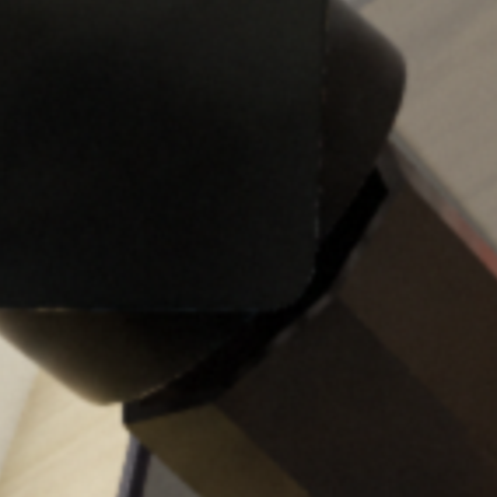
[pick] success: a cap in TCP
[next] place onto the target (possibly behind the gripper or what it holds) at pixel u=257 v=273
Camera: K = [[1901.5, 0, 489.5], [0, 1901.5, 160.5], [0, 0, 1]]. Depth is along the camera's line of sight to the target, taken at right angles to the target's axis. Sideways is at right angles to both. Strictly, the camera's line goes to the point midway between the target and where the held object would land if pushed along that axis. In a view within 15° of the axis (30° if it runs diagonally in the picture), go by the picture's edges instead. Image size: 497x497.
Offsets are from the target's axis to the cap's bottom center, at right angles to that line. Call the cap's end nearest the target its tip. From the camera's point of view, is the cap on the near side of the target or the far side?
The far side.
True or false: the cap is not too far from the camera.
False
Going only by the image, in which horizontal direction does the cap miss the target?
Rightward
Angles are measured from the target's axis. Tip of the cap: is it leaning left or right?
Right.
